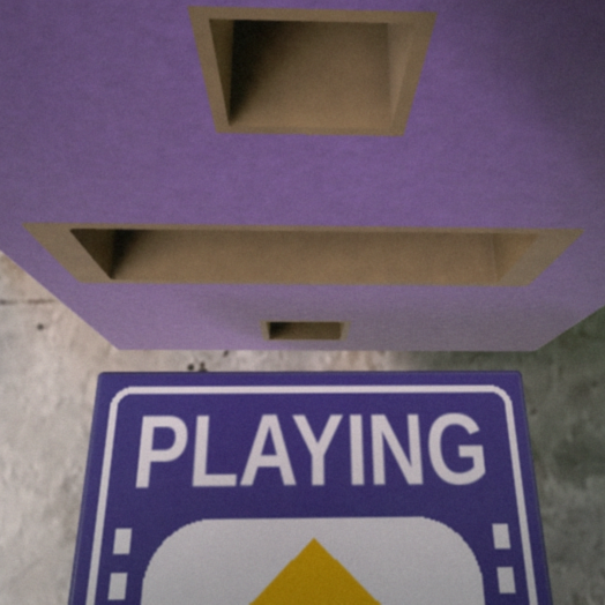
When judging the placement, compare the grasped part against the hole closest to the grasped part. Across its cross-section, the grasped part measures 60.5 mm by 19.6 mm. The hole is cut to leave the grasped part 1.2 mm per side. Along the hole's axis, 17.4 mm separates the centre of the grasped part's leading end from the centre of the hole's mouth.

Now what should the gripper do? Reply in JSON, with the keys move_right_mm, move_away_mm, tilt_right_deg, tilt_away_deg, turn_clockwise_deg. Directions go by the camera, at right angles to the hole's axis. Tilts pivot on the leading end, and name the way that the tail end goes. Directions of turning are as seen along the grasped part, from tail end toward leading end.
{"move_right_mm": -0.8, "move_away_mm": -11.0, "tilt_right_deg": 0, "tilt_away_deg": 7, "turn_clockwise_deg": 0}
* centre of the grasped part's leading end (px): (311,388)
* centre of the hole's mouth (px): (307,258)
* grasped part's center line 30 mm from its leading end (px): (312,603)
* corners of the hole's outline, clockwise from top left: (67,228), (541,233), (497,282), (110,279)
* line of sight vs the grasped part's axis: 74 degrees
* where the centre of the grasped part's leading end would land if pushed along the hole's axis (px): (312,281)
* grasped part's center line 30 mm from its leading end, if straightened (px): (310,601)
